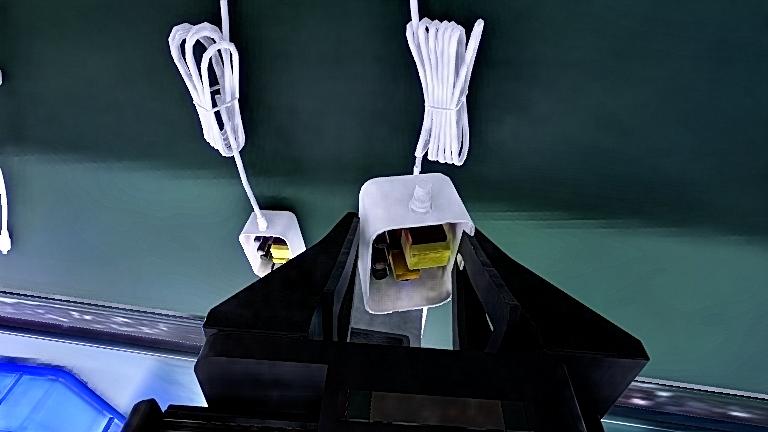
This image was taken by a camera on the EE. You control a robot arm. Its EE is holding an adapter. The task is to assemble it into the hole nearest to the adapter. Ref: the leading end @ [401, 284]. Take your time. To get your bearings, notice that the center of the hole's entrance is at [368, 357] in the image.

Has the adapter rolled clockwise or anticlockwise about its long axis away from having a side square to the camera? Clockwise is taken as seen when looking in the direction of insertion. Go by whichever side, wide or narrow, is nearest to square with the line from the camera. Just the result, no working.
anticlockwise
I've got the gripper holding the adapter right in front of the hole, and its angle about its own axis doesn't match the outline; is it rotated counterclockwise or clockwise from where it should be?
It's rotated 18° counterclockwise from where it should be.
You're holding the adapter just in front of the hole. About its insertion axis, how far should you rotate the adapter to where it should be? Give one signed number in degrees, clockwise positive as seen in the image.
+18°
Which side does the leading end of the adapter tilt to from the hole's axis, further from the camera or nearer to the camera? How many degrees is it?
further, 2 deg
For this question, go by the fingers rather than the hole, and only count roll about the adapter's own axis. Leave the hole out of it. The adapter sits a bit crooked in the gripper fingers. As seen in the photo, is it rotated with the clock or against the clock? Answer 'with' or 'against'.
against
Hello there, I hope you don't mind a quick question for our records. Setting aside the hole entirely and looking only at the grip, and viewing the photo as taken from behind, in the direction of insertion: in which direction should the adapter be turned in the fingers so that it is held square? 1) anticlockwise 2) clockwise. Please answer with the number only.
2
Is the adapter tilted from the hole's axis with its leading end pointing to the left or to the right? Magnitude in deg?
0 deg
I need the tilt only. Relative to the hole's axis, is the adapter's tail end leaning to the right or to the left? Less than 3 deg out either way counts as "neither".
neither
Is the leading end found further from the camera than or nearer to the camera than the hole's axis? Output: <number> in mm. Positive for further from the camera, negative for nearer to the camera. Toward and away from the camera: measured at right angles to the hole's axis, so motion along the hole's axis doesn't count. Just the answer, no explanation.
-0.2
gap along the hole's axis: 63.4 mm
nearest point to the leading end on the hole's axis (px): [375, 280]
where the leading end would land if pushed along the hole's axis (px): [388, 360]
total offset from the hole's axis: 10.6 mm
